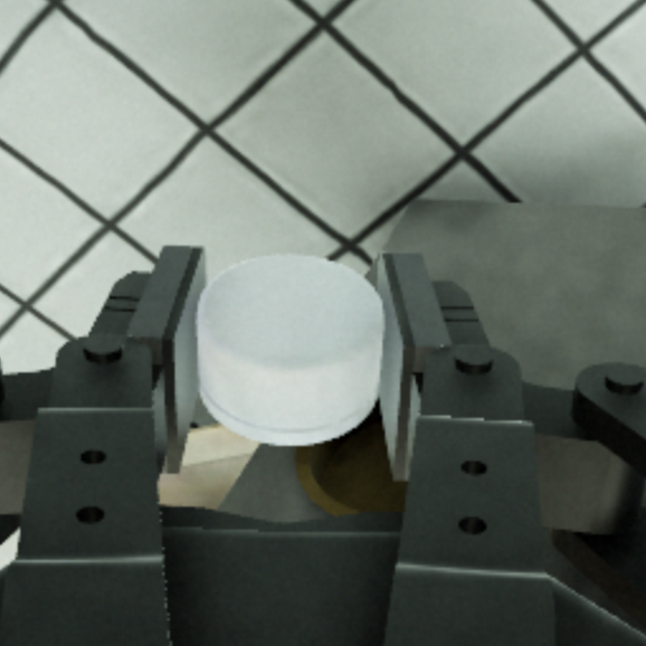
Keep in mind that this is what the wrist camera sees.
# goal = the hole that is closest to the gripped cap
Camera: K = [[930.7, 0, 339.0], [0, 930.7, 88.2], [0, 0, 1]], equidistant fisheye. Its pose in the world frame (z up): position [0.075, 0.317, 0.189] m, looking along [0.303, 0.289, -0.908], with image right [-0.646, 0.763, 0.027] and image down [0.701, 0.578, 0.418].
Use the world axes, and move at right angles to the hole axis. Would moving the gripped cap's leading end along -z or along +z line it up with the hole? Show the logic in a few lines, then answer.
Move right ≈ 15.5 mm, along [-0.78, 0.60, -0.17]
Move to the far side ≈ -6.8 mm, along [0.13, -0.10, -0.99]
z: 15.5 × -0.17 + -6.8 × -0.99 = 4.1 mm
Answer: +z

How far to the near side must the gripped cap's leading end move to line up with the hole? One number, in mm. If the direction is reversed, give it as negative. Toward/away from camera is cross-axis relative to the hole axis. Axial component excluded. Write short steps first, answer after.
Leading end at (288, 381), hole at (401, 441)
Gap along the axis ≈ 15.0 mm
Pushed straight in, it lands at (309, 439)
Its miss has a component of 27.1 px to the far side
Scale that way ≈ 3.97 px/mm
Offset = 27.1 / 3.97 = 6.8 mm
Answer: 6.8

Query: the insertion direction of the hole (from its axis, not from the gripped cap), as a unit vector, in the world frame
[0.61, 0.79, 0.00]

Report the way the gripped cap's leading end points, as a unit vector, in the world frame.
[0.79, 0.61, -0.01]

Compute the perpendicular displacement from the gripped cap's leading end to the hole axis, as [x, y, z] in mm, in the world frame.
[-13.0, 10.0, 4.1]

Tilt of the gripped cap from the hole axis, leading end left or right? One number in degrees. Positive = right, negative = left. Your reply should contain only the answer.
-15

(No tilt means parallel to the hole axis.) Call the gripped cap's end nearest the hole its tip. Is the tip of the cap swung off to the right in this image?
No.

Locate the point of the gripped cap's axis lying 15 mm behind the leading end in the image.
(290, 313)

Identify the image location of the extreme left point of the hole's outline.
(310, 467)

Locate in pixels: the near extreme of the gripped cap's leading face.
(303, 445)

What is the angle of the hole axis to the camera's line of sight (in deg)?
44°

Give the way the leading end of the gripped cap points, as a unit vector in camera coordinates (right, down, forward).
[-0.05, 0.91, 0.42]

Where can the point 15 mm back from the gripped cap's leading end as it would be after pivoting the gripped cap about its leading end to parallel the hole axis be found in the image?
(266, 314)

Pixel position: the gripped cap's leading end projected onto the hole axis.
(385, 381)
